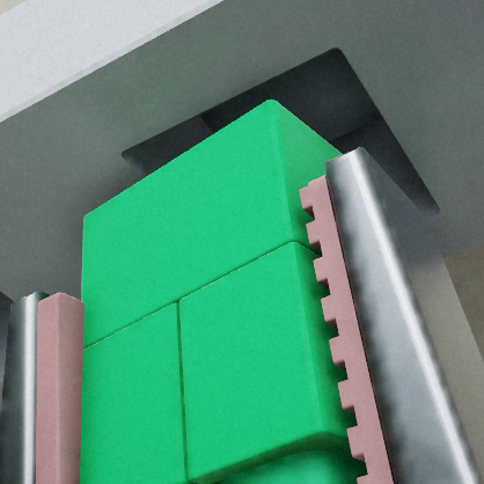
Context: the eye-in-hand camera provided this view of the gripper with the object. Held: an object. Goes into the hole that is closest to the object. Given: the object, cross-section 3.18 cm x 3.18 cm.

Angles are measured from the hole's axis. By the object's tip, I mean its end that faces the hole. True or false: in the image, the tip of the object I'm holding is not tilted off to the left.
False
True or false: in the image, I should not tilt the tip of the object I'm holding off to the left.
True
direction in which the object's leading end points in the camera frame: [-0.11, -0.81, 0.58]
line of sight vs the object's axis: 55 degrees
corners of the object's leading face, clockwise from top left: (81, 217), (271, 96), (411, 208), (238, 295)
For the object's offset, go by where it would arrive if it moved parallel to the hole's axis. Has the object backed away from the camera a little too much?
Yes
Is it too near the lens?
No
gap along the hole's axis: 4.9 mm
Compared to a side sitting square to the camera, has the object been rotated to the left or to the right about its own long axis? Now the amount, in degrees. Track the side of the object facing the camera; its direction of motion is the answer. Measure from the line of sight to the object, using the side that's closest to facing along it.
left, 35 degrees
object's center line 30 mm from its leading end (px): (278, 428)
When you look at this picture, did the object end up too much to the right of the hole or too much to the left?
left
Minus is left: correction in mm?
4.8 mm
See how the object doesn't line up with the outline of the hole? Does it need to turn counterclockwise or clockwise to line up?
clockwise
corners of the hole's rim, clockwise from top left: (118, 153), (338, 45), (442, 212), (248, 287)
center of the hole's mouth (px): (286, 183)
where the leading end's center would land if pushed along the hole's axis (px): (252, 187)
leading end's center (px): (252, 212)
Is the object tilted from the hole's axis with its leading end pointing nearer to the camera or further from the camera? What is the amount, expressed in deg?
nearer, 10 degrees
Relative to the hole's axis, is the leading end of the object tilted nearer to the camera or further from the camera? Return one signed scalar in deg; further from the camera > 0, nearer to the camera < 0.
-10
